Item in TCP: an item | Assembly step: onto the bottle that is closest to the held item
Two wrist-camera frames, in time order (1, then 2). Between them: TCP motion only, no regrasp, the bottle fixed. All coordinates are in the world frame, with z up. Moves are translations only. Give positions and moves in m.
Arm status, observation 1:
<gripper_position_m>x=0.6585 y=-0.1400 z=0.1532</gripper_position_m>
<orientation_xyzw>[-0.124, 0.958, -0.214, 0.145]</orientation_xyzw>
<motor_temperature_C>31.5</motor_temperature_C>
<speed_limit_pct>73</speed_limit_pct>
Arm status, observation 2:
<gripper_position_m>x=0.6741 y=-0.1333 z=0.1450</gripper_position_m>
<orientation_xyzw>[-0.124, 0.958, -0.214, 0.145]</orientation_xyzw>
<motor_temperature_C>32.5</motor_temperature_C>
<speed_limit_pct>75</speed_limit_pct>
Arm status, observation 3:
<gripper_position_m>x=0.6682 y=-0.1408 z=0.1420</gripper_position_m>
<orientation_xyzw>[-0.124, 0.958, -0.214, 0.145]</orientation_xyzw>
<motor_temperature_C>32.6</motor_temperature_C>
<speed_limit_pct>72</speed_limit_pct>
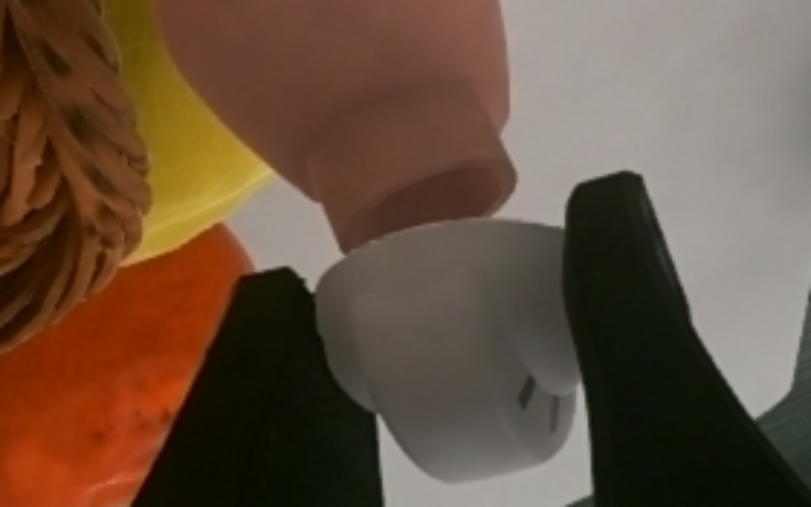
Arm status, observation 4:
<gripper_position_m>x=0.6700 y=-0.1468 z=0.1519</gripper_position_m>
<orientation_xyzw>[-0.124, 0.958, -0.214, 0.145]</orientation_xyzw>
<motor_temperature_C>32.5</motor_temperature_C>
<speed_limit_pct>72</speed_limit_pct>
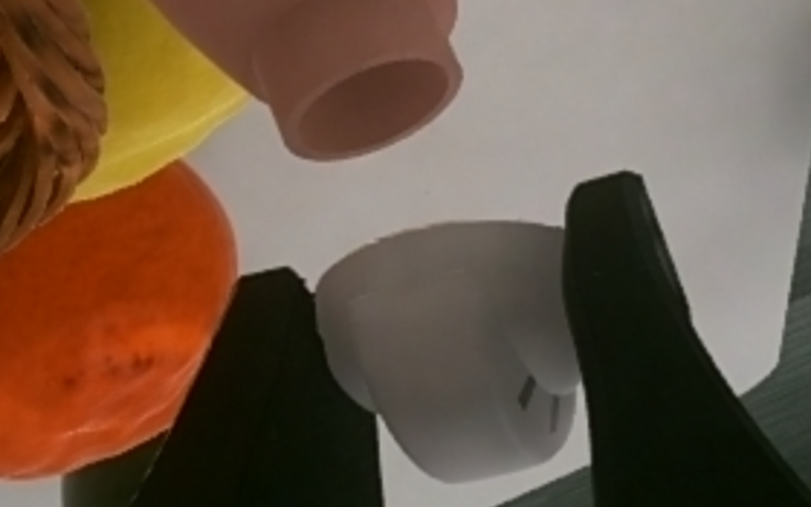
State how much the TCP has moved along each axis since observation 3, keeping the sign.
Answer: x=0.0018 y=-0.0060 z=0.0099
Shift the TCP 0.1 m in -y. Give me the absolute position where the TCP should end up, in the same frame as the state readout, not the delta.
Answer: x=0.6700 y=-0.2468 z=0.1519
